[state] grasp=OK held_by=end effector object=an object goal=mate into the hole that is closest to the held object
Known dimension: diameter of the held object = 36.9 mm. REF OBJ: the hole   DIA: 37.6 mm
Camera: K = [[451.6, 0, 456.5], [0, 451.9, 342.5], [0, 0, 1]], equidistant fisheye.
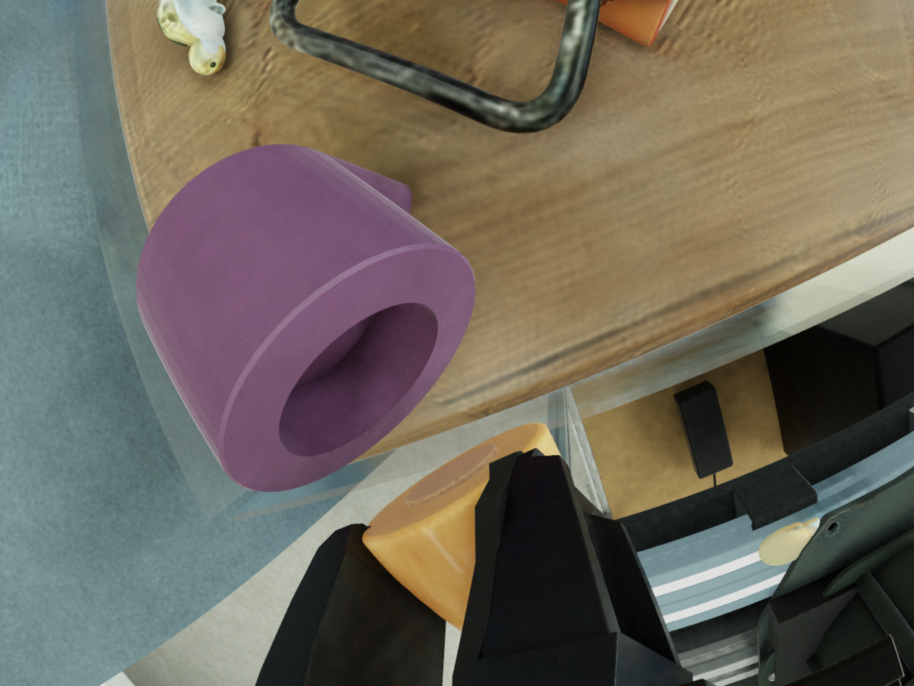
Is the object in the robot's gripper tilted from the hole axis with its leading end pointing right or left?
Right
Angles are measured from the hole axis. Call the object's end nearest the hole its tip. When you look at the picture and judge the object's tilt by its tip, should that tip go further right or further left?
The tip should go further left.
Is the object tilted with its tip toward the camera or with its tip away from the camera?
It's tilted 20° with its tip toward the camera.
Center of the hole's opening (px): (364, 385)
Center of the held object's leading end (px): (447, 472)
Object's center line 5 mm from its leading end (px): (462, 496)
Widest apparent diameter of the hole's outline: 202 px
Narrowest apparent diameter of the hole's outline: 90 px
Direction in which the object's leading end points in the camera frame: [-0.53, -0.85, 0.06]
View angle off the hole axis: 65°
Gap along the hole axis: 22.3 mm
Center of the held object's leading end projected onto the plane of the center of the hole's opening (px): (364, 387)
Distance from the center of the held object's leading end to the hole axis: 0.5 mm
